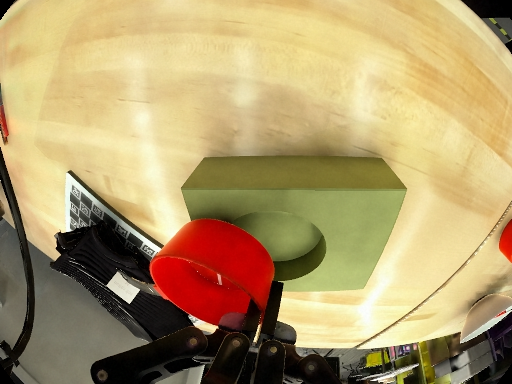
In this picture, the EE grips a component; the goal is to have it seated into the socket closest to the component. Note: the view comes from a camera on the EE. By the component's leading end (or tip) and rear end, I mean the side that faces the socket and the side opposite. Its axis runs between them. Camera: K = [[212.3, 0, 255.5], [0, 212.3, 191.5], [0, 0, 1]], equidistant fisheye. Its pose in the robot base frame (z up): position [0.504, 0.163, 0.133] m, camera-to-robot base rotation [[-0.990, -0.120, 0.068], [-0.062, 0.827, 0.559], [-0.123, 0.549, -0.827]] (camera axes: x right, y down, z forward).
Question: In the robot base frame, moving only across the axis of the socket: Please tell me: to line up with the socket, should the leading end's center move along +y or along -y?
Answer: -y
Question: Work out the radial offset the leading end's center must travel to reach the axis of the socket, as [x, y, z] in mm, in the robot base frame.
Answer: [-31.8, -3.9, 0.0]
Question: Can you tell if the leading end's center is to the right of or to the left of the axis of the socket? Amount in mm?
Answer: Left, 31 mm
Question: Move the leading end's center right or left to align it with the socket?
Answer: Right
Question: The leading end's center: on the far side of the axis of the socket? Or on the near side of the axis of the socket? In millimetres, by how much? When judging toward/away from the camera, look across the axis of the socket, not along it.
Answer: Far side, 6 mm
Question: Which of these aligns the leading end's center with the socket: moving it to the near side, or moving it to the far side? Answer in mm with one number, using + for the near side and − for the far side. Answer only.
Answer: 6
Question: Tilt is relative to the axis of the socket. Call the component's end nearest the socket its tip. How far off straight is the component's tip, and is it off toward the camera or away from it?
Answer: 1.7°, away from the camera
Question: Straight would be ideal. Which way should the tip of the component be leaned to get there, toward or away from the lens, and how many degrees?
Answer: Toward the lens, 1.7°
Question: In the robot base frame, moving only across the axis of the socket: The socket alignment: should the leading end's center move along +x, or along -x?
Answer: -x
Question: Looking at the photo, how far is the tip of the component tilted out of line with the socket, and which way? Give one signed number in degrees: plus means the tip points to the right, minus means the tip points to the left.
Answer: 9.2°
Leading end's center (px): [224, 258]
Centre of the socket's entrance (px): [272, 252]
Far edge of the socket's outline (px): [263, 280]
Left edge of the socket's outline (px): [219, 242]
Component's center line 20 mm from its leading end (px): [212, 280]
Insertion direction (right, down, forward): [0.12, -0.55, 0.83]
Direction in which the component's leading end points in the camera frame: [0.27, -0.49, 0.83]
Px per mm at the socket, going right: 1.5
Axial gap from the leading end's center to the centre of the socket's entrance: 8 mm
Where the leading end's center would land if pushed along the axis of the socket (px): [226, 249]
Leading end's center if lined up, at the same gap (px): [271, 261]
